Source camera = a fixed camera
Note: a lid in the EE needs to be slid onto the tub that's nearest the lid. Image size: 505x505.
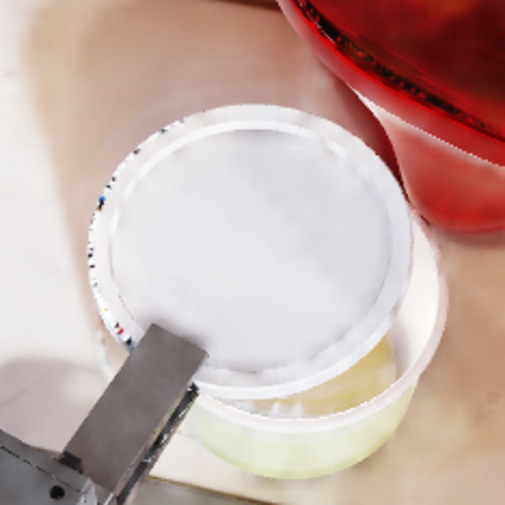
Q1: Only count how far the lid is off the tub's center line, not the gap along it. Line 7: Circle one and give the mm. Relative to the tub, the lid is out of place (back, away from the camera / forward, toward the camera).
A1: Back, away from the camera, 7 mm

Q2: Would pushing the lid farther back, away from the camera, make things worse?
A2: Yes

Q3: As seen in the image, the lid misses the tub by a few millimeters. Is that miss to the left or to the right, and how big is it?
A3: To the left, 15 mm

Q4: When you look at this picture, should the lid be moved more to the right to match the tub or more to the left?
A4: right

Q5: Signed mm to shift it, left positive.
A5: -15 mm
